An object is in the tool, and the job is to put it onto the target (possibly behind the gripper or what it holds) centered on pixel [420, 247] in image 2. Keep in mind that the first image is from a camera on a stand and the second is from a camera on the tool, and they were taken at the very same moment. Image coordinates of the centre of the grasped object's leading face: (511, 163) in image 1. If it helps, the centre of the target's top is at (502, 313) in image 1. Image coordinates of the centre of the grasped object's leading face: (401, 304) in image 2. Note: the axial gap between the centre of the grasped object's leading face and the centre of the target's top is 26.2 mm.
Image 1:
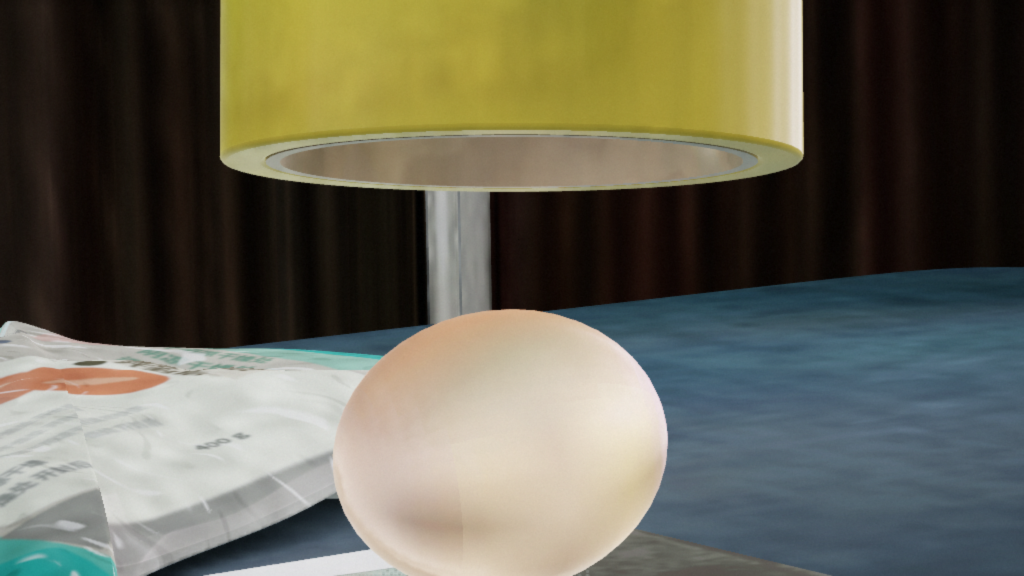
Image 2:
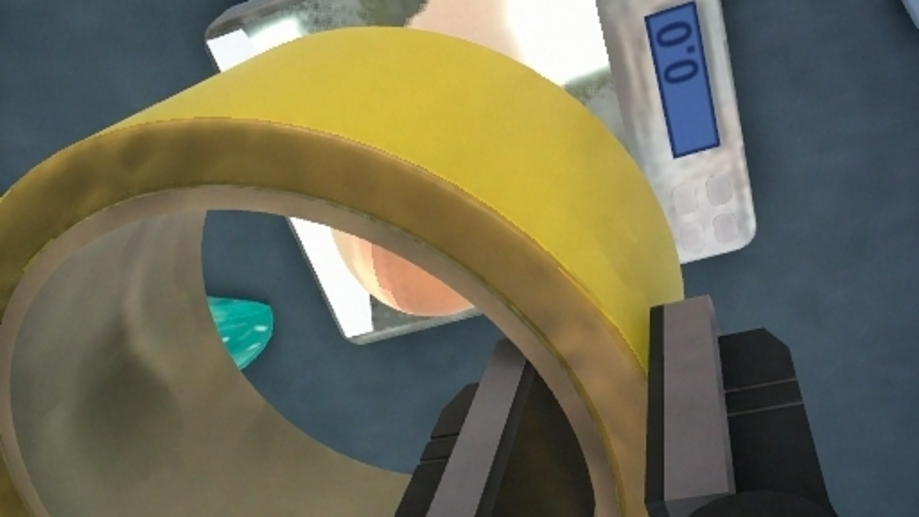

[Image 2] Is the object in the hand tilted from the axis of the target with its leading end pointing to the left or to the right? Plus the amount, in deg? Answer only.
10° right
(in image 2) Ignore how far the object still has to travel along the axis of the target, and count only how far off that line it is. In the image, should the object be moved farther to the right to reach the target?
Yes
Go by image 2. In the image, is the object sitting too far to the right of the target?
No
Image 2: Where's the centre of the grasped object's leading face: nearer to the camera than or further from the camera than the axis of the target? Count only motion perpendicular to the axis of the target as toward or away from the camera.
nearer
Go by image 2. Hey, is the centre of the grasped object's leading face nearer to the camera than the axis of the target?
yes
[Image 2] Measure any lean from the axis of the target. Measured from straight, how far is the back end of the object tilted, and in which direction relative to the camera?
2°, toward the camera
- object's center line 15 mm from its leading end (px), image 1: (511, 78)
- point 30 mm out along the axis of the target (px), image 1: (496, 143)
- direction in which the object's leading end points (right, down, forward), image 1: [0.00, 1.00, -0.07]
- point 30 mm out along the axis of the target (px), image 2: (403, 329)
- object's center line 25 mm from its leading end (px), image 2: (355, 379)
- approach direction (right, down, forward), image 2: [0.06, -0.51, 0.86]
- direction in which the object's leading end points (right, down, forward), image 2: [0.23, -0.43, 0.87]
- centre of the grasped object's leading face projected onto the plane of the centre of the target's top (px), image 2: (416, 235)
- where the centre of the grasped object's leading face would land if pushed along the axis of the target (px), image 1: (516, 311)
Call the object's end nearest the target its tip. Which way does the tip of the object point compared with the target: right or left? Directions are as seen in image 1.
Left
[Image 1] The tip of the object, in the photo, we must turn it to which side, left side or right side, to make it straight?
right
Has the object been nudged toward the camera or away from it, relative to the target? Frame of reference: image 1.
Away from it
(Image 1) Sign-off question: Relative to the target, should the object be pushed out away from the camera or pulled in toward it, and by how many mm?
In toward the camera, 1.5 mm
